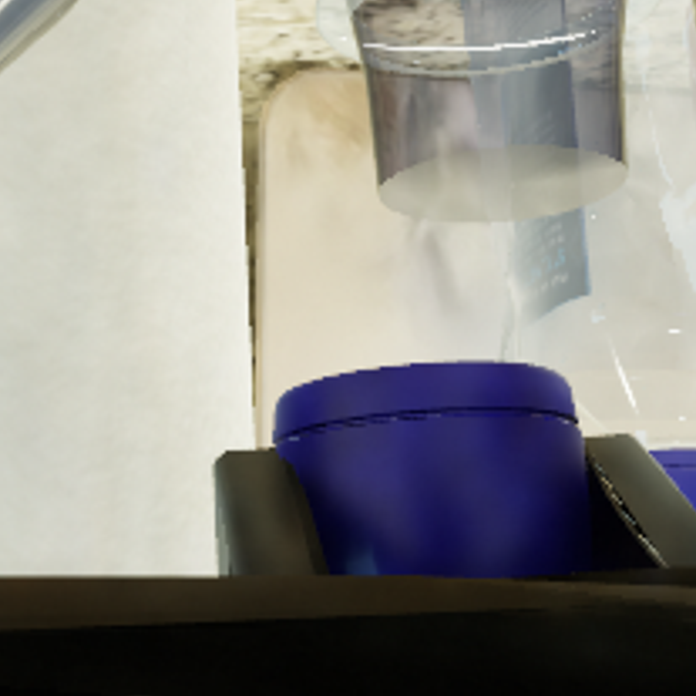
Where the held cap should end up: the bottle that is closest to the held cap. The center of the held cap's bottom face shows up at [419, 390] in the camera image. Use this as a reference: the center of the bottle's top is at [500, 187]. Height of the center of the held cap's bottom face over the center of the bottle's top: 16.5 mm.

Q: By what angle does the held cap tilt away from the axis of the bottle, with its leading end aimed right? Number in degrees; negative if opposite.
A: -1.2
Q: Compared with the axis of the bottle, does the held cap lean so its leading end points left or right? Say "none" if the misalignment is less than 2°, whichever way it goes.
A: none
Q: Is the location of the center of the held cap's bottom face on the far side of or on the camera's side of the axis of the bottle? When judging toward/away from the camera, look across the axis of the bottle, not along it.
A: Far side
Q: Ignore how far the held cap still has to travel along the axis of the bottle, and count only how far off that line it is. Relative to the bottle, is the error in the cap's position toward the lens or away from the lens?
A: Away from the lens
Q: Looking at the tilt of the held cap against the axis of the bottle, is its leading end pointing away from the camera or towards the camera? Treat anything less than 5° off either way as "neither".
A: neither
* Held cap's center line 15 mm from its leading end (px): [432, 541]
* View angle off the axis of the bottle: 72.2°
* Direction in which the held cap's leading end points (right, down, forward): [-0.05, -0.97, 0.24]
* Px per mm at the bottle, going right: 10.9
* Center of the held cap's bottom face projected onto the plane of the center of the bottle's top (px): [409, 231]
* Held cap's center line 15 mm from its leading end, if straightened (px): [429, 541]
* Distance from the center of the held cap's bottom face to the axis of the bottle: 15.1 mm
